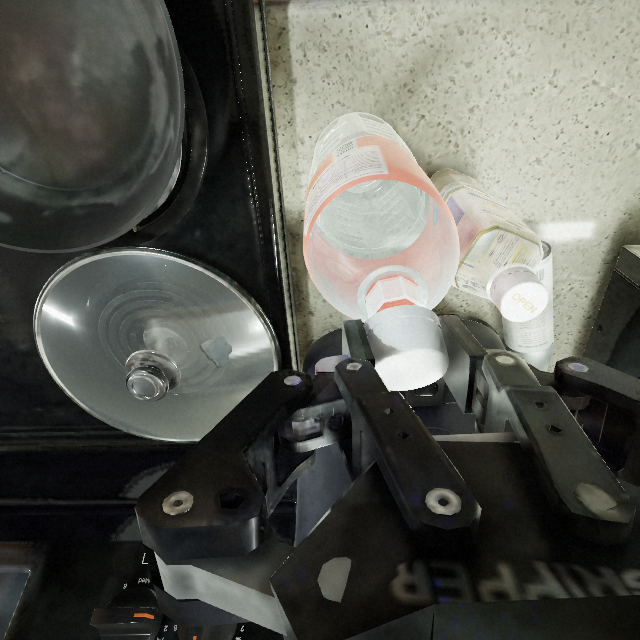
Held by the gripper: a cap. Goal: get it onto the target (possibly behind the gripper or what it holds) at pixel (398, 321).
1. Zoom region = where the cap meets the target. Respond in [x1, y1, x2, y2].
[330, 260, 500, 430]
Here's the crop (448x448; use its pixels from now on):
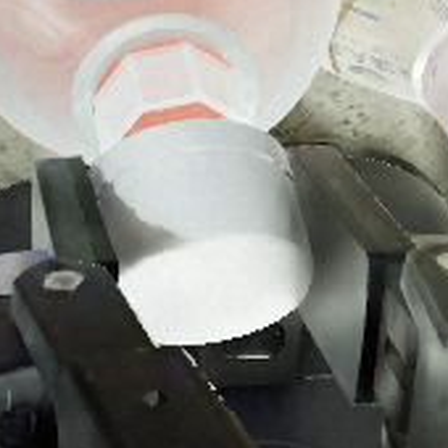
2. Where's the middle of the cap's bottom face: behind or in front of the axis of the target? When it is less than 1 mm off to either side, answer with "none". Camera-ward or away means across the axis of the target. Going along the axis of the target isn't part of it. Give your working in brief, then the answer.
Leading end at x=182, y=181, target at x=180, y=163
Gap along the axis ≈ 9.0 mm
Pushed straight on, it lands at x=175, y=149
Its miss has a component of 15.0 px toward the viewer
Scale that way ≈ 5.24 px/mm
Offset = 15.0 / 5.24 = 2.9 mm
Final answer: in front
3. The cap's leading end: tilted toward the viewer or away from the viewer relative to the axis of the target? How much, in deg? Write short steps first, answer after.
If it were straight, the cap would be seen about 35° from end-on
It's seen about 56° from end-on
Its tail end leans 56 - 35 = 21° away from the viewer, so its leading end points toward the viewer
Final answer: 21° toward
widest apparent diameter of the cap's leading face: 209 px
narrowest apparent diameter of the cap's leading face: 116 px
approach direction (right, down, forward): [0.02, -0.54, 0.84]
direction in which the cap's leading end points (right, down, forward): [-0.06, -0.80, 0.60]
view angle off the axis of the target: 34°
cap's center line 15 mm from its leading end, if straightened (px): x=197, y=241
